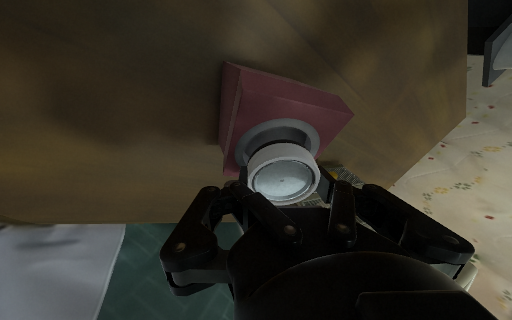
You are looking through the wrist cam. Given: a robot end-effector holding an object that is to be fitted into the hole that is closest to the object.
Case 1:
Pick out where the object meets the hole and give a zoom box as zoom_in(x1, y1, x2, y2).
zoom_in(210, 80, 350, 220)
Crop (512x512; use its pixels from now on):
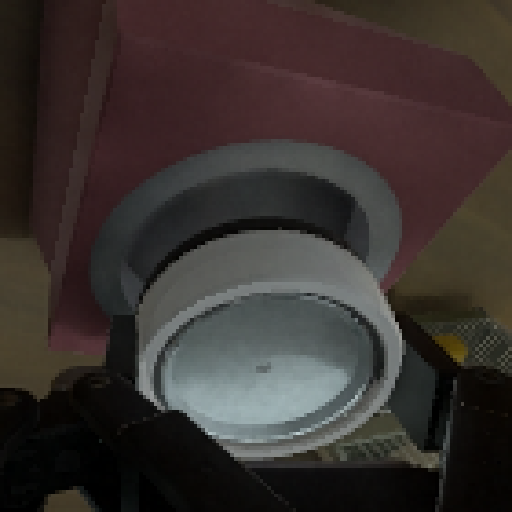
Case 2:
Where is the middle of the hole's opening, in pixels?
(244, 269)
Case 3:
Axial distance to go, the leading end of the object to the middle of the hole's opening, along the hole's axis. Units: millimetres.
7 mm
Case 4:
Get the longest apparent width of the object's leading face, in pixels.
238 px
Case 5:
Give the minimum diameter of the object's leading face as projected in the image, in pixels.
173 px
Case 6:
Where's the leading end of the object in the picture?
(253, 314)
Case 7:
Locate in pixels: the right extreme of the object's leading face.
(372, 288)
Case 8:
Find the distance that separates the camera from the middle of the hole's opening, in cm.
16.9 cm
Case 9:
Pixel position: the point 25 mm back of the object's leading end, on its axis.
(266, 376)
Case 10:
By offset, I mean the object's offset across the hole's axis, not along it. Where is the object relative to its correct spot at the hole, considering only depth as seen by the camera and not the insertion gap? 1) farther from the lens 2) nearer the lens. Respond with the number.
1
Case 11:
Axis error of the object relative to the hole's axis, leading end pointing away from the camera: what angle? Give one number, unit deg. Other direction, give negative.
11.3
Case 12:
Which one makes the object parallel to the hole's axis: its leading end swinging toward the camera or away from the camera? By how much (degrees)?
Toward, 11.3°
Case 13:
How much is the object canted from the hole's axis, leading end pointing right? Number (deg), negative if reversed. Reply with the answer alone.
0.9
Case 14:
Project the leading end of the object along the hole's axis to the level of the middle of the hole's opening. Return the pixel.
(249, 296)
